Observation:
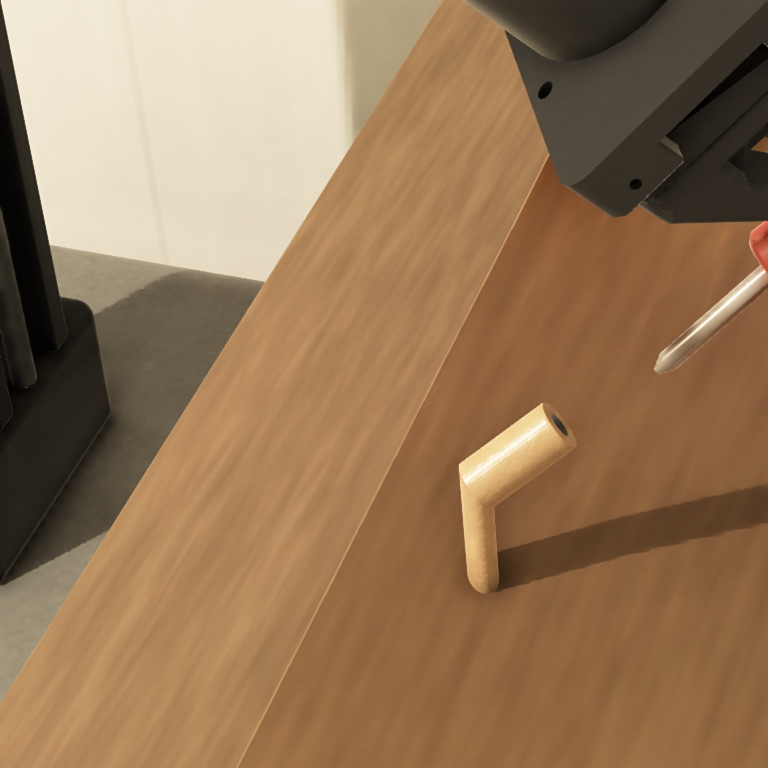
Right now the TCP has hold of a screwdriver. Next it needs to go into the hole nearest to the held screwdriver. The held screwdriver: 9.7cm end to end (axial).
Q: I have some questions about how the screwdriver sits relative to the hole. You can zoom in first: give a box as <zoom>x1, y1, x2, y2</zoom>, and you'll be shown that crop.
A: <zoom>458, 260, 768, 570</zoom>
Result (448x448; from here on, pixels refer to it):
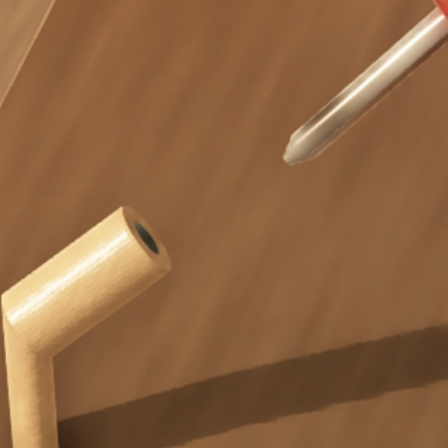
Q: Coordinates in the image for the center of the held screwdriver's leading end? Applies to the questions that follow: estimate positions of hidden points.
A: (286, 161)
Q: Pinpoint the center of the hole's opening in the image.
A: (146, 238)
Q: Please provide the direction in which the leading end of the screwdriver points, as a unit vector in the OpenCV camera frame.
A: [-0.72, 0.62, 0.33]
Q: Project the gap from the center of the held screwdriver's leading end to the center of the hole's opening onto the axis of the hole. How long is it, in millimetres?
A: 24 mm
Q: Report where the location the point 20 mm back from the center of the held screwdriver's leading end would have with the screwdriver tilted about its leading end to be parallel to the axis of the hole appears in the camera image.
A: (390, 85)
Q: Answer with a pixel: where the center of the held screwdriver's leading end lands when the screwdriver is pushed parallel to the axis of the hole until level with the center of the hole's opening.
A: (164, 249)
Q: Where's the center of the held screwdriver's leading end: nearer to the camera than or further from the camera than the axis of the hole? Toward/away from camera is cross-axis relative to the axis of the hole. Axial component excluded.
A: further
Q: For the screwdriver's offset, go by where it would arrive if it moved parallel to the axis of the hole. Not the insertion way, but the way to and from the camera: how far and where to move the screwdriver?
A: 5 mm closer to the camera
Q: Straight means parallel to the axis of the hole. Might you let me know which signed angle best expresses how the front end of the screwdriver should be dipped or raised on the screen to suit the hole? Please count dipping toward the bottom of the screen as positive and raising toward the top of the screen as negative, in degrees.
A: -3°
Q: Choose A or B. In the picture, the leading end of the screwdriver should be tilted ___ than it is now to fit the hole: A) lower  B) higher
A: B
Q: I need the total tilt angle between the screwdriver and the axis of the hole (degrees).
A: 4
